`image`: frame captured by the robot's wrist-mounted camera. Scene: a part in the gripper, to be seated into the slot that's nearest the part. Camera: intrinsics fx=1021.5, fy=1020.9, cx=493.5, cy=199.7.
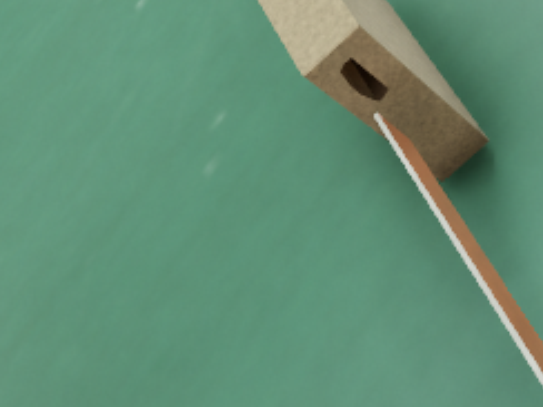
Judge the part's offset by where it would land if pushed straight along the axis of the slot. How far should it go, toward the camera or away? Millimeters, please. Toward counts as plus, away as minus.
+3 mm
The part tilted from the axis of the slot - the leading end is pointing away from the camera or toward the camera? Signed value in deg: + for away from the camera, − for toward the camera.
4.7
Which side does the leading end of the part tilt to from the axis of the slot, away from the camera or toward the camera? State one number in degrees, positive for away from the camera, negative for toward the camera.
4.7
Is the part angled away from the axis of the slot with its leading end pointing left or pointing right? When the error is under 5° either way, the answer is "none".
none
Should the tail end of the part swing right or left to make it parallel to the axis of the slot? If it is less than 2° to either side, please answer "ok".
ok
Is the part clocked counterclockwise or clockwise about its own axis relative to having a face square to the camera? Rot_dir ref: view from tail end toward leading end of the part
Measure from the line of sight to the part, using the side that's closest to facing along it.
counterclockwise
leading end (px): [391, 127]
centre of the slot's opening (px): [363, 82]
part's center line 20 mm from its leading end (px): [432, 196]
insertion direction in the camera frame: [-0.46, -0.65, 0.60]
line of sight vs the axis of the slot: 43.4°
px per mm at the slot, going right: 5.5
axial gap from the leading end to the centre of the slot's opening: 11 mm
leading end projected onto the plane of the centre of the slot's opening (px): [369, 92]
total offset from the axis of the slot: 3 mm
